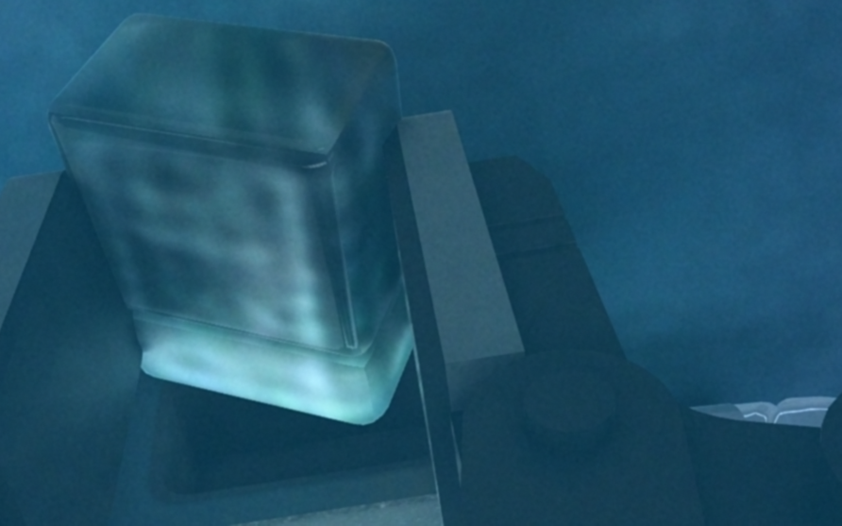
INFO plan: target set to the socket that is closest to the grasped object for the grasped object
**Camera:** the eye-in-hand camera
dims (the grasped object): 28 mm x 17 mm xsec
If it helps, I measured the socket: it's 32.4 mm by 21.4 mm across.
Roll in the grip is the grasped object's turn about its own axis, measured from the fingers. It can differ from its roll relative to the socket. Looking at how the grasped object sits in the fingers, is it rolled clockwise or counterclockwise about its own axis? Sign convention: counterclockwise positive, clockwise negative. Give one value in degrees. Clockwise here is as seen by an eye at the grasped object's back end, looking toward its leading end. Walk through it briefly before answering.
Across its leading end, its midline runs from (173, 325) to (405, 375)
Square in the fingers, that would run from (159, 365) to (410, 332)
So it's rolled about 24° clockwise
=> -24
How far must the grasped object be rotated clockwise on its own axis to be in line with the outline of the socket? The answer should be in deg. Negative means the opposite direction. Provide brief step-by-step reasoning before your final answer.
Across its leading end, its midline runs from (173, 325) to (405, 375)
Matched to the socket, that would run from (159, 367) to (410, 330)
So it's rolled about 26° clockwise
=> -26
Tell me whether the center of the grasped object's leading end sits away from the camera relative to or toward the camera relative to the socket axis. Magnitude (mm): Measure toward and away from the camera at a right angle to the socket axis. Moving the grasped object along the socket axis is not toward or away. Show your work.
Leading end at (284, 349), socket at (299, 413)
Gap along the axis ≈ 15.8 mm
Pushed straight in, it lands at (308, 457)
Its miss has a component of 45.1 px toward the camera
Scale that way ≈ 5.74 px/mm
Offset = 45.1 / 5.74 = 7.9 mm
=> toward, 7.9 mm
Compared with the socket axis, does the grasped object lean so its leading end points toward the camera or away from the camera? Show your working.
Leading end at (284, 349)
30 mm back along its center line: (230, 128)
If it were straight, that would be at (228, 93)
The difference has a component of 28.2 px toward the camera
At about 4.57 px/mm, that's 28.2 / 4.57 = 6.2 mm
Its back end leans asin(6.2 / 30) = 12° that way, so its leading end points away from the camera
=> away
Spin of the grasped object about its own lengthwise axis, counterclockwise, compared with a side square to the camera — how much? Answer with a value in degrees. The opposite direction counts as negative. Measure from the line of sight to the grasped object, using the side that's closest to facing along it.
-33
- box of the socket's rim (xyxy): [158, 339, 445, 499]
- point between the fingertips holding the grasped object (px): (251, 267)
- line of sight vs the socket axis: 50°
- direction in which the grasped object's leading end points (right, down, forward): [0.10, 0.72, 0.68]
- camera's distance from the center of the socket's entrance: 13.1 cm
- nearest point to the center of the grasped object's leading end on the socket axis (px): (276, 308)
